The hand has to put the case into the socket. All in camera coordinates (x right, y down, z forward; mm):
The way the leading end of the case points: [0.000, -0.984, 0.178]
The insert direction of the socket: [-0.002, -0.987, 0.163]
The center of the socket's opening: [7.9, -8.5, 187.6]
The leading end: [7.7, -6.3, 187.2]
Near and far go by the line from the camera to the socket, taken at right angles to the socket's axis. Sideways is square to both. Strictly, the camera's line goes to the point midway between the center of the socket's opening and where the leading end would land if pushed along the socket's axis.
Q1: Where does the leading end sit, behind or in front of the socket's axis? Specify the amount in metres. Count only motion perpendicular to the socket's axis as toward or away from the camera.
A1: in front, 0.0001 m
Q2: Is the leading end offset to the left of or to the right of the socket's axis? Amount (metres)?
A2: left, 0.0002 m
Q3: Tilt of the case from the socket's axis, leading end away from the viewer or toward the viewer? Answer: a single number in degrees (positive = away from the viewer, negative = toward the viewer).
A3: +1
